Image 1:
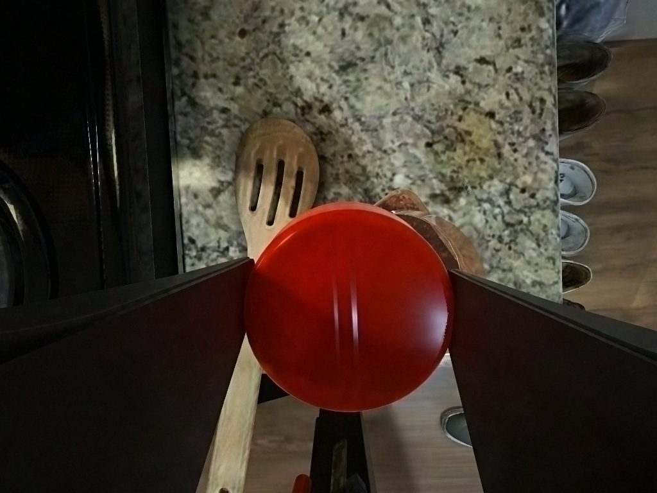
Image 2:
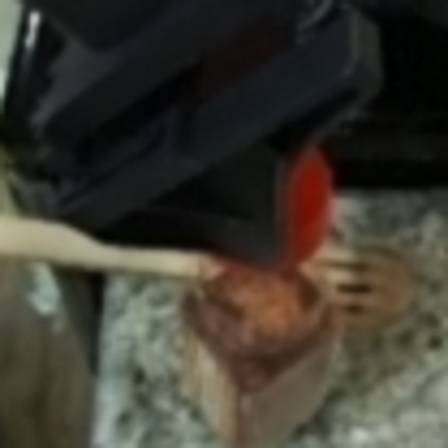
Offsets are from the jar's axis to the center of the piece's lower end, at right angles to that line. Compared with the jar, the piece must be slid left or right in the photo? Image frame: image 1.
Right

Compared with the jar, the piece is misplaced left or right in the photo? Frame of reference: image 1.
Left

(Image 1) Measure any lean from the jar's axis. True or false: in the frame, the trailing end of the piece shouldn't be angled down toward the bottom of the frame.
True

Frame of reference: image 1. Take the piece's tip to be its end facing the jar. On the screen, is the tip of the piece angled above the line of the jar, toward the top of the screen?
Yes
